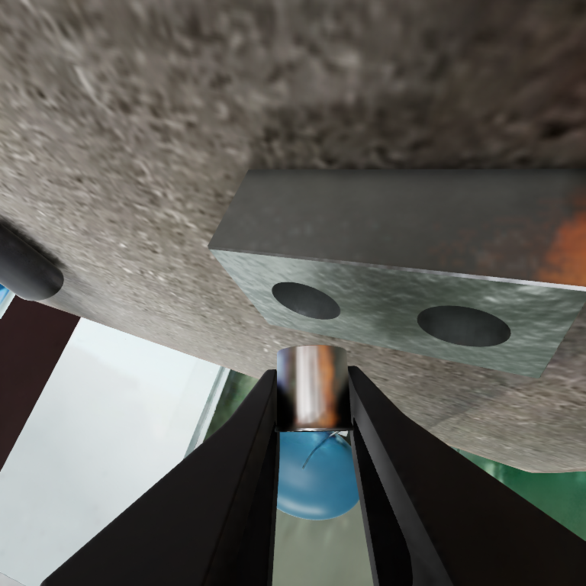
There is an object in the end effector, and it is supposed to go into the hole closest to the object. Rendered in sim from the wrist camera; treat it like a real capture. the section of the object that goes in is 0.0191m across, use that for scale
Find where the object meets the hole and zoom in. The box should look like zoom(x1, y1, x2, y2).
zoom(210, 230, 460, 480)
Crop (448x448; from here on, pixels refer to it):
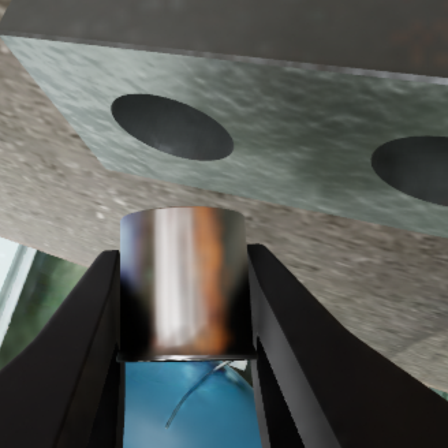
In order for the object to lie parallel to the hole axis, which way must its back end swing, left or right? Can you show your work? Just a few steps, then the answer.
Leading end at (182, 219)
20 mm back along its center line: (187, 358)
If it were straight, that would be at (137, 348)
The difference has a component of 50.3 px right
At about 7.07 px/mm, that's 50.3 / 7.07 = 7.1 mm
Its back end leans asin(7.1 / 20) = 21° that way, so its leading end points left
Answer: left
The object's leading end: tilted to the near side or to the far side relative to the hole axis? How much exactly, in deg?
near side, 4°
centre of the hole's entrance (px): (171, 129)
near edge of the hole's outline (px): (179, 101)
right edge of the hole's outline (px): (232, 151)
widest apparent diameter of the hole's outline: 130 px
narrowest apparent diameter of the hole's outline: 53 px
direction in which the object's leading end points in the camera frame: [-0.02, -0.94, 0.35]
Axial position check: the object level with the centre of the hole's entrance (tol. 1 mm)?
no
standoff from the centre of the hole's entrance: 13.7 mm
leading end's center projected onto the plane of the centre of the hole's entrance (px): (208, 142)
